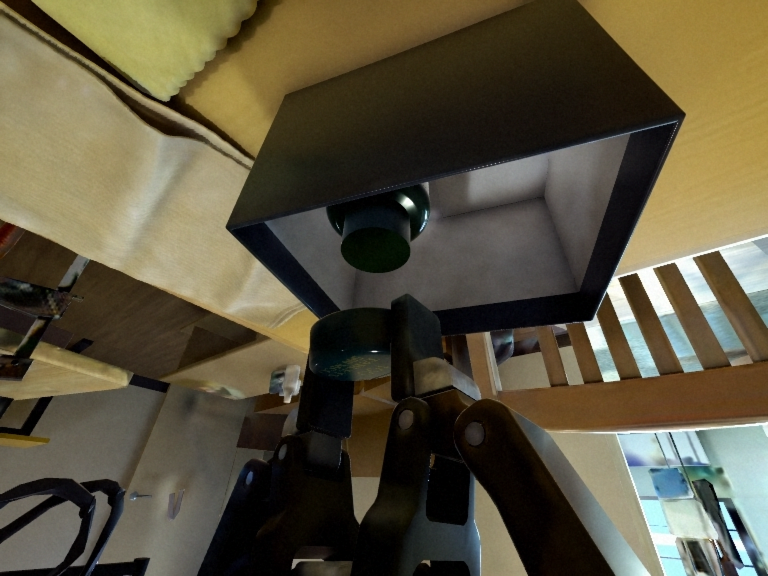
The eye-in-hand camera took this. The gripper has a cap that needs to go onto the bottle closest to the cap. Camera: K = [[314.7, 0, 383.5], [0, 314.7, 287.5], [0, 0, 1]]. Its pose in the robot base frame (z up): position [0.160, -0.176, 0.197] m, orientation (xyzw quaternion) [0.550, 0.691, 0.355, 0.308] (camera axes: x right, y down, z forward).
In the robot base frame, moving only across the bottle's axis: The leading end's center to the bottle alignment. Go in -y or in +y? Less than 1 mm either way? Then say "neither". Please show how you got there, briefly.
Move right ≈ 3.5 mm, along [-0.13, 0.99, 0.00]
Move away from the camera ≈ -5.4 mm, along [0.99, 0.13, 0.00]
y: 3.5 × 0.99 + -5.4 × 0.13 = 2.8 mm
=> +y

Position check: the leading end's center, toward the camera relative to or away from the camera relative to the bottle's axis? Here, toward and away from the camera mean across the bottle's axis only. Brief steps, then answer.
Leading end at (361, 328), bottle at (375, 252)
Gap along the axis ≈ 35.1 mm
Pushed straight on, it lands at (367, 259)
Its miss has a component of 7.7 px away from the camera
Scale that way ≈ 1.43 px/mm
Offset = 7.7 / 1.43 = 5.4 mm
=> away

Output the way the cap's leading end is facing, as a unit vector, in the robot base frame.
[-0.05, -0.16, -0.99]

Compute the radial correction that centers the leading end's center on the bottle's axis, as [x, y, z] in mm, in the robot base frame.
[-5.8, 2.7, 0.0]

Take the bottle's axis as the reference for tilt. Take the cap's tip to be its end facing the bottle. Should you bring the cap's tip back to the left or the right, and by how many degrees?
The right, 9°

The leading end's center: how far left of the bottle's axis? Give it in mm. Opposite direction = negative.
3.5

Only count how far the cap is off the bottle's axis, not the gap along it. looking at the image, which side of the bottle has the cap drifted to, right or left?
left

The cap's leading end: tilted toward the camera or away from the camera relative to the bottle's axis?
toward

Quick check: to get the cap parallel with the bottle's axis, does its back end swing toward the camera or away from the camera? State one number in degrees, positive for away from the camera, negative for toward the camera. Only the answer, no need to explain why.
-4

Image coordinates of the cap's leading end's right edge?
(410, 325)

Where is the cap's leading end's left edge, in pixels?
(310, 332)

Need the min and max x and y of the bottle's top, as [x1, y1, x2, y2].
[340, 227, 410, 273]

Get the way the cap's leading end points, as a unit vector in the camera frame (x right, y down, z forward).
[-0.11, -0.86, 0.49]

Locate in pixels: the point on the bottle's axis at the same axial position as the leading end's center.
(370, 323)

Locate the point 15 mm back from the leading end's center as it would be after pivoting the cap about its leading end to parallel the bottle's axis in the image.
(358, 365)
